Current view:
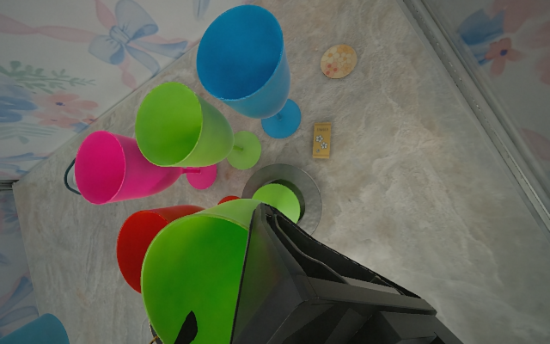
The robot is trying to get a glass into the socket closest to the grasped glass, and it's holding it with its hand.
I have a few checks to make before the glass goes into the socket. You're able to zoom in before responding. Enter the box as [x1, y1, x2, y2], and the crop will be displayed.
[120, 104, 360, 344]
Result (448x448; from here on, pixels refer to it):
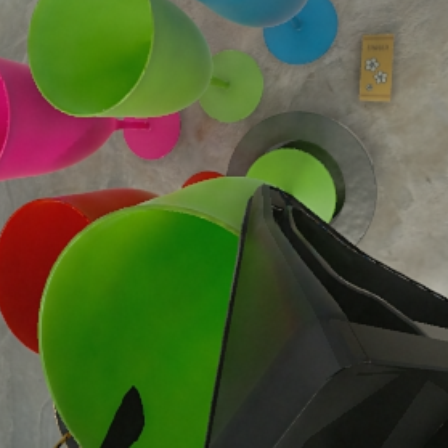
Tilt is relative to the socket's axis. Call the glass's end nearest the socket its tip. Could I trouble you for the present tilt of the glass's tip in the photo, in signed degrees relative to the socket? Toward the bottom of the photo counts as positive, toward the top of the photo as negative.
-4°
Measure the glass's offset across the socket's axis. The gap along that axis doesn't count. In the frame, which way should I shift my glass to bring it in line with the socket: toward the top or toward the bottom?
top
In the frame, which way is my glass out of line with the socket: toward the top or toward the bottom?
bottom
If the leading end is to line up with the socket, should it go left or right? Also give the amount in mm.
Right, 3.3 mm
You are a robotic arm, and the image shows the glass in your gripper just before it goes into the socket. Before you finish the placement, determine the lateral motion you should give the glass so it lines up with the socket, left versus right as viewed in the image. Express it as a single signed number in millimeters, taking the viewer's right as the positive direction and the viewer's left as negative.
+3.3 mm
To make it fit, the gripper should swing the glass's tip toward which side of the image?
Right
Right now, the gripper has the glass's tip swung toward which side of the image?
Left
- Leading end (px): (288, 195)
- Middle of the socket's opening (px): (296, 188)
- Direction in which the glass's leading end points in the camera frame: [0.19, -0.05, 0.98]
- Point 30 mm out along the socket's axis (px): (286, 195)
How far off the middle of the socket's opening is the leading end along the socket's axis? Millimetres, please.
Hard to tell at this size: probably 7 to 34 mm. A closer look would settle it.
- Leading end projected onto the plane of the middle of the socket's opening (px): (292, 192)
